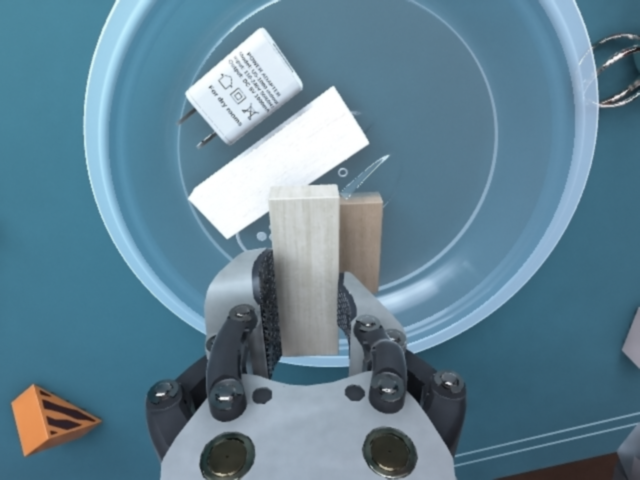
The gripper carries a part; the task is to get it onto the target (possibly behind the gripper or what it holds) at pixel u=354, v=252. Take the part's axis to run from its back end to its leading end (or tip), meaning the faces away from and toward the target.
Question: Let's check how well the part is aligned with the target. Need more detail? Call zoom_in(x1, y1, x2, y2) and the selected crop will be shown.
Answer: zoom_in(170, 110, 440, 380)
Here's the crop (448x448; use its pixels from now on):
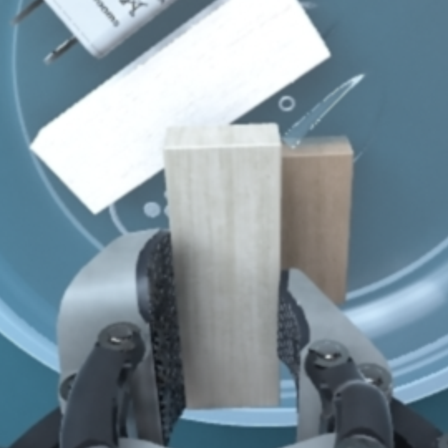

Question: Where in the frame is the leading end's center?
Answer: [228, 264]

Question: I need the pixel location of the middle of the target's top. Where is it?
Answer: [306, 236]

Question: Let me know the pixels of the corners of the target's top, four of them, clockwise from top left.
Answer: [260, 155], [355, 151], [346, 305], [264, 309]

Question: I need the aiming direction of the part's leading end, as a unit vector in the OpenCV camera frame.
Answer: [-0.03, -0.49, 0.87]

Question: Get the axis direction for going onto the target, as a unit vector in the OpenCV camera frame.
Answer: [-0.04, -0.50, 0.87]

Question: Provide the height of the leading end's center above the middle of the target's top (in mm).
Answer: 21.2 mm

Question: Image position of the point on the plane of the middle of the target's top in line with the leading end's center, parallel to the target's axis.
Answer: [227, 228]

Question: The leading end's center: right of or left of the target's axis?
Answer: left

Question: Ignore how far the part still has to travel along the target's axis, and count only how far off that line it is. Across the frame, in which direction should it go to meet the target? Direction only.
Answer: right

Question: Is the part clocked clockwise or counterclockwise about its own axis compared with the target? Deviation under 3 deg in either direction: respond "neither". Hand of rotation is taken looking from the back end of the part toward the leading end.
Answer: neither

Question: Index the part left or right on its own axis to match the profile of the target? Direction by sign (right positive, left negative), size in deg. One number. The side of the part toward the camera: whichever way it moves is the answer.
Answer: -1

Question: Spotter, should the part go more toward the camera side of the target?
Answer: No
